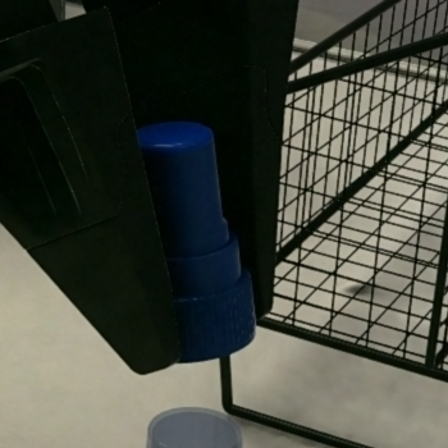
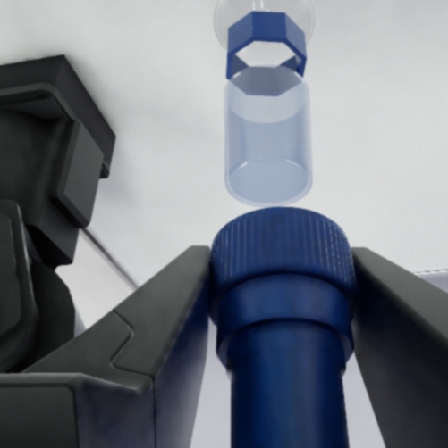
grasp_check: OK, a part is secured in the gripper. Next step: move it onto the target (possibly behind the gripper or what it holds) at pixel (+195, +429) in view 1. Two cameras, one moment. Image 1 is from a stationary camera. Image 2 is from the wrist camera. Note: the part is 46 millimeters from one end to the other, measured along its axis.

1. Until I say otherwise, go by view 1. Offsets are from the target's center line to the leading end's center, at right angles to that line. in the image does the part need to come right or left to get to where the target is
right
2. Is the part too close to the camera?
No.
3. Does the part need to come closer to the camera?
Yes.
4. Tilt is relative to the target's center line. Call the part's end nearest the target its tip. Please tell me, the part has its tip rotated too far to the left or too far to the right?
Too far to the right.
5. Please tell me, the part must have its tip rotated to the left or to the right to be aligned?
To the left.
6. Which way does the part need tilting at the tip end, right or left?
Left
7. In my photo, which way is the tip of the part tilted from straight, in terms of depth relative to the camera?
Toward the camera
